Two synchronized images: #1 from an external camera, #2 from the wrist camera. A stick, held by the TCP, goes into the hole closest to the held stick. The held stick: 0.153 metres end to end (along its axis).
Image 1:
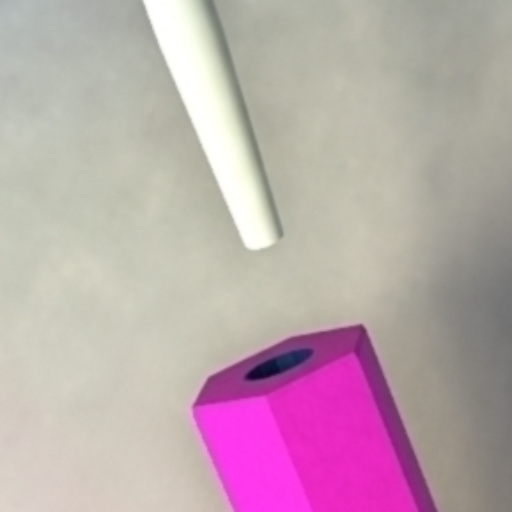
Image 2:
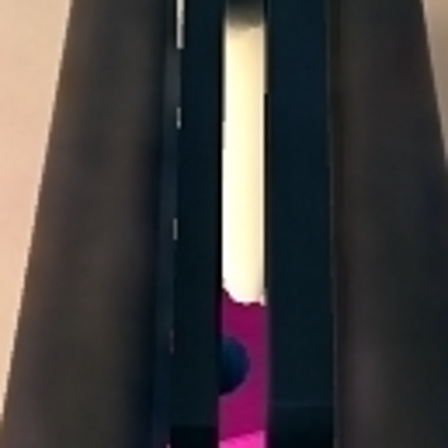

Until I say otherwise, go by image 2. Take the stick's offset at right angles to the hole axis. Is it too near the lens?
No

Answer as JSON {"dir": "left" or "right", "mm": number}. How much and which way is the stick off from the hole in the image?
{"dir": "right", "mm": 3}

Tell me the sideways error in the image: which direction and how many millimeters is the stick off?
Right, 3 mm

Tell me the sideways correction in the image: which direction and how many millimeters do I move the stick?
Left, 3 mm

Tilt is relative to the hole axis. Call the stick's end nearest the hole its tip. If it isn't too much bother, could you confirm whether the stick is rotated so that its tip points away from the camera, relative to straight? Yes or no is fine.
Yes
